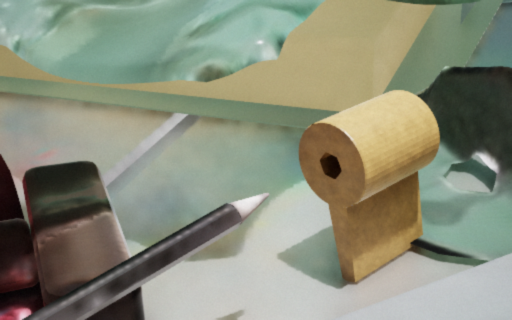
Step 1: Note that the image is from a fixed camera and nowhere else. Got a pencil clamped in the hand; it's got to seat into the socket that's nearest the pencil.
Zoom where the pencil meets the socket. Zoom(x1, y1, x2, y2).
zoom(180, 60, 410, 290)
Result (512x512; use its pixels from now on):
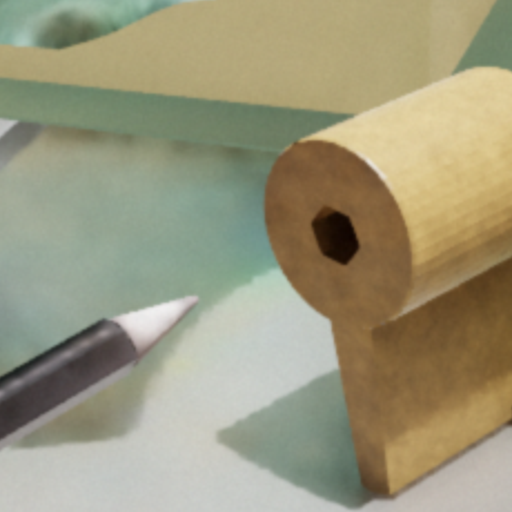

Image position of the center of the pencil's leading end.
(196, 298)

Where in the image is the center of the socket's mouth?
(335, 235)

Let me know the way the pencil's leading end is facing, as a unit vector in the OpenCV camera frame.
[0.75, -0.41, 0.52]

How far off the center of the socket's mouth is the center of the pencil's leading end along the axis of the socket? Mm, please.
26.4 mm

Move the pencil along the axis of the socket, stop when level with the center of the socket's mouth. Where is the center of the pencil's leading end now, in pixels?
(341, 229)

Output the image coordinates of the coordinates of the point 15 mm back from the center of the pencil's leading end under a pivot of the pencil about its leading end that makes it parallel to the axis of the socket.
(104, 342)

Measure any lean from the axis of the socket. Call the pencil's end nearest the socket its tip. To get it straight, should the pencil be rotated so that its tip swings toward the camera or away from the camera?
Away from the camera

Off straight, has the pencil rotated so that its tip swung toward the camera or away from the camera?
Toward the camera

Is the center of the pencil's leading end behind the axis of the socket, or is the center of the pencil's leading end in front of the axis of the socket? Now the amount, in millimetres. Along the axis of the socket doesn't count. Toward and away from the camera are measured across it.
In front, 1.5 mm

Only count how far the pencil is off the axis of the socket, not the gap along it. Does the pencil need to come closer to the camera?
No.

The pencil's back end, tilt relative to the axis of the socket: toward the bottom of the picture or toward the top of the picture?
Down

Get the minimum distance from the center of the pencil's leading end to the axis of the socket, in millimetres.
1.5 mm
